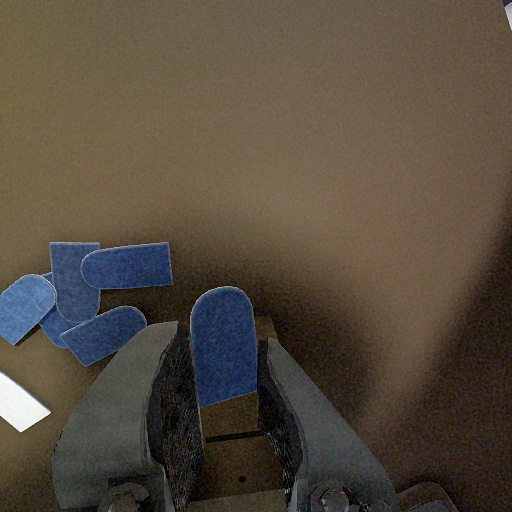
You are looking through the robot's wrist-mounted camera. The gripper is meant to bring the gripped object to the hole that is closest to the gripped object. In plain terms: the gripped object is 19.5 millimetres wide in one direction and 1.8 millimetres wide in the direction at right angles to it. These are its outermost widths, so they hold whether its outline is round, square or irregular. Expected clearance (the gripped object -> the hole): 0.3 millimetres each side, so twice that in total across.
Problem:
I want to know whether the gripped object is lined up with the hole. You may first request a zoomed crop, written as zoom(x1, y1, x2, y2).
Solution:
zoom(140, 250, 380, 490)
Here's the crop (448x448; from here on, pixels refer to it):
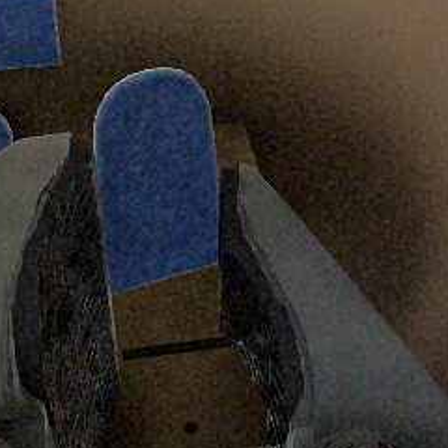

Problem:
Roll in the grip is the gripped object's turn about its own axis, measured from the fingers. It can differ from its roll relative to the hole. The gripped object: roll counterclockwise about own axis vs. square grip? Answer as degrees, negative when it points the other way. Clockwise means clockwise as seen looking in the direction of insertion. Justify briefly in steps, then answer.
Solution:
Across its leading end, its midline runs from (106, 293) to (221, 259)
Square in the fingers, that would run from (104, 281) to (225, 270)
So it's rolled about 16° counterclockwise
=> +16

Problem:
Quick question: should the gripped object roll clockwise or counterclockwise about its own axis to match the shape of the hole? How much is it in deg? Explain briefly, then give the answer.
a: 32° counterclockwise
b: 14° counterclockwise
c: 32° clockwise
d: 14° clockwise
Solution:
Across its leading end, its midline runs from (106, 293) to (221, 259)
Matched to the hole, that would run from (104, 283) to (225, 268)
So it's rolled about 14° counterclockwise
=> d

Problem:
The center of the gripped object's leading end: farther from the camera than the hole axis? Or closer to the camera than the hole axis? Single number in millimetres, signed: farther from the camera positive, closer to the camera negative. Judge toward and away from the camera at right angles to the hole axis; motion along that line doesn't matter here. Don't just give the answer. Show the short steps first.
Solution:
Leading end at (165, 276), hole at (180, 347)
Gap along the axis ≈ 17.4 mm
Pushed straight in, it lands at (172, 358)
Its miss has a component of 10.1 px closer to the camera
Scale that way ≈ 4.43 px/mm
Offset = 10.1 / 4.43 = 2.3 mm
=> -2.3

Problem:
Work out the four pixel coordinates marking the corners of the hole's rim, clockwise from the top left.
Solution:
(121, 350), (238, 334), (240, 345), (121, 361)
